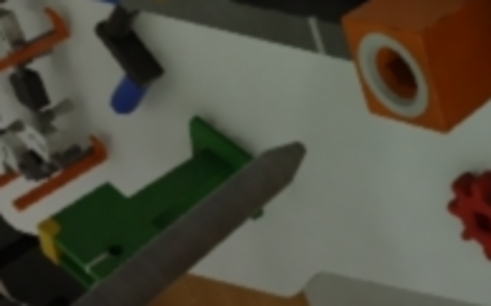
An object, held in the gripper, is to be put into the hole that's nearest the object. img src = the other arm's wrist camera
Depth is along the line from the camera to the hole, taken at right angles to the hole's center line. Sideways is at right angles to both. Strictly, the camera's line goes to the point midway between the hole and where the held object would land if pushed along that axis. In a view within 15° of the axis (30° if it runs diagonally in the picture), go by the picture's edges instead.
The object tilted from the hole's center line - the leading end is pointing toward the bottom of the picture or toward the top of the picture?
Up
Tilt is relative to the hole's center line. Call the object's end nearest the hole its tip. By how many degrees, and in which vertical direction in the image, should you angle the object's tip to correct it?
5° down
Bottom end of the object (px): [302, 146]
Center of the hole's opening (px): [392, 76]
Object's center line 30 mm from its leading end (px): [127, 291]
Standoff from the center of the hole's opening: 19.0 mm
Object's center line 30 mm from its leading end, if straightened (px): [113, 276]
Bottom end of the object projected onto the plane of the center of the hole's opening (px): [396, 81]
